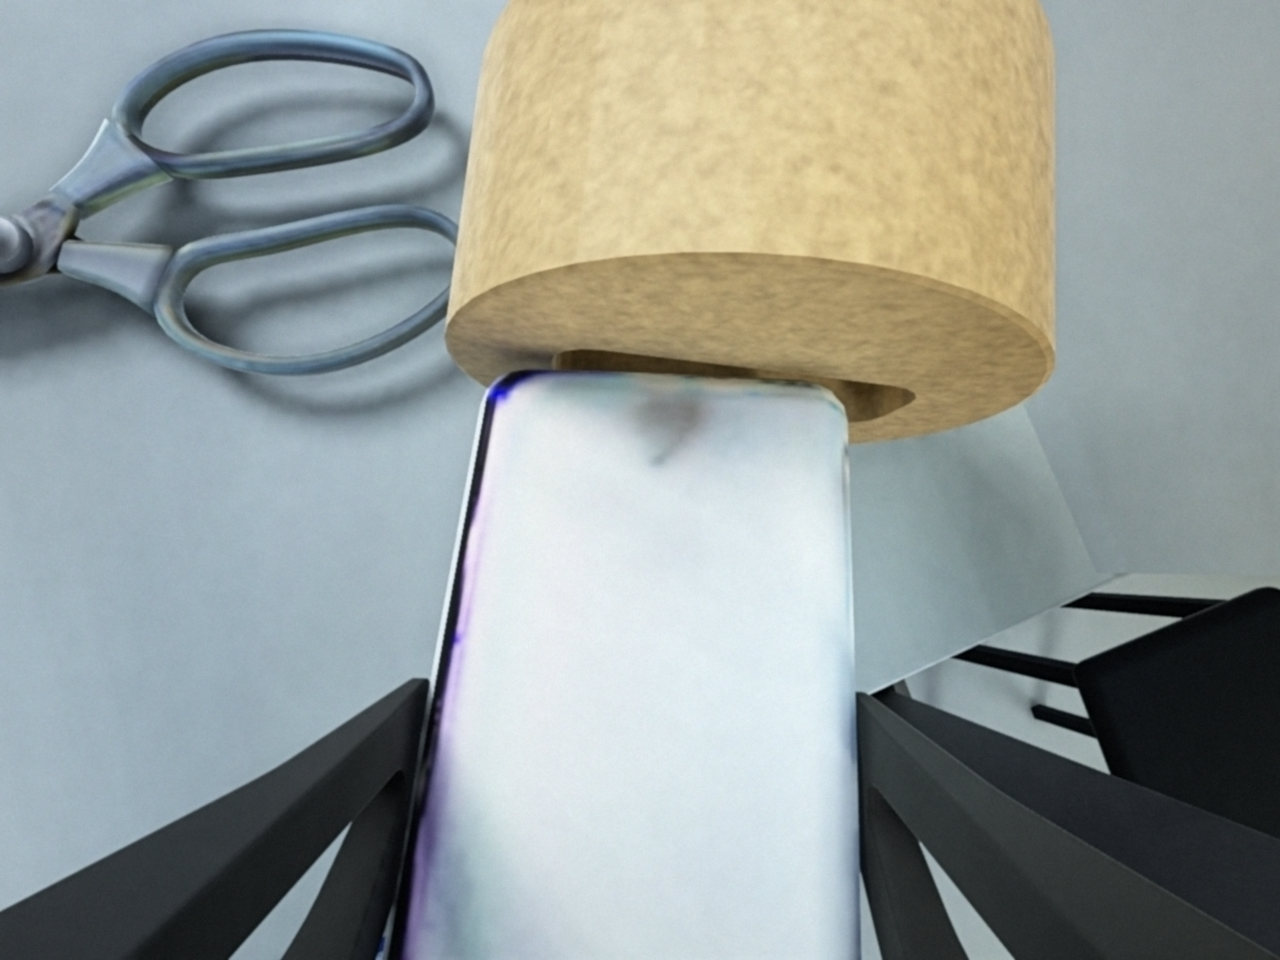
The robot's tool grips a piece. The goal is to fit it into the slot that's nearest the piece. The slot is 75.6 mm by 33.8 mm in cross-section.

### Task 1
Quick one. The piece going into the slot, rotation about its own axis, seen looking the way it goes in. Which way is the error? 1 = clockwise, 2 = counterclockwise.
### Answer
2

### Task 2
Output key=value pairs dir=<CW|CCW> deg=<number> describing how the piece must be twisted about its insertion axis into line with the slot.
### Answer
dir=CW deg=11

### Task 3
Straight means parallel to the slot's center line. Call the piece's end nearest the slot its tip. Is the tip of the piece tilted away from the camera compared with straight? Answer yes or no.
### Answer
yes

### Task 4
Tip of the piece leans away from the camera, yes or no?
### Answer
Yes

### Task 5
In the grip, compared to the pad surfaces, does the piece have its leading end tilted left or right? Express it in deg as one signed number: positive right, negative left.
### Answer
3

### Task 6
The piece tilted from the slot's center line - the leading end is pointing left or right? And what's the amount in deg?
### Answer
left, 1°

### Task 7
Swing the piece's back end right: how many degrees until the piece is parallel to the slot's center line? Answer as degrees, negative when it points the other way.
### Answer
-1

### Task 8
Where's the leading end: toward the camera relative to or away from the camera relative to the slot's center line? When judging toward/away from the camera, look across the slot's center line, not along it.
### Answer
toward

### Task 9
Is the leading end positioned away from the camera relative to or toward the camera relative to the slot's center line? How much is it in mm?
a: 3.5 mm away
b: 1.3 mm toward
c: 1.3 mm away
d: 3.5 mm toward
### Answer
d

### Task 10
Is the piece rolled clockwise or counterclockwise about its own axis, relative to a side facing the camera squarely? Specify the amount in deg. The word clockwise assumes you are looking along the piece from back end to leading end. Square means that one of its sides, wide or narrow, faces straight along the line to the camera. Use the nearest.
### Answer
counterclockwise, 4°

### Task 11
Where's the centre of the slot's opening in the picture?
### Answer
[728, 390]

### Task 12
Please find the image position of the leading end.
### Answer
[664, 392]

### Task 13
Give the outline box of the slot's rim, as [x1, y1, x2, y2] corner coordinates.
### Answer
[551, 350, 916, 422]

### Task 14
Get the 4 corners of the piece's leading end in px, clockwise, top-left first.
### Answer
[505, 362], [827, 372], [808, 420], [530, 408]

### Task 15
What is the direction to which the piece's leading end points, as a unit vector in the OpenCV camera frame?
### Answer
[0.08, -0.94, 0.33]

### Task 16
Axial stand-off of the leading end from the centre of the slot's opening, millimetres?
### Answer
2.3 mm

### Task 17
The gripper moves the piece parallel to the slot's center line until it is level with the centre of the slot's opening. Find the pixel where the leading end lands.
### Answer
[665, 381]

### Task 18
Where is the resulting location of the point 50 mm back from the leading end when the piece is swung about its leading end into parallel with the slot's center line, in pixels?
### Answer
[644, 633]
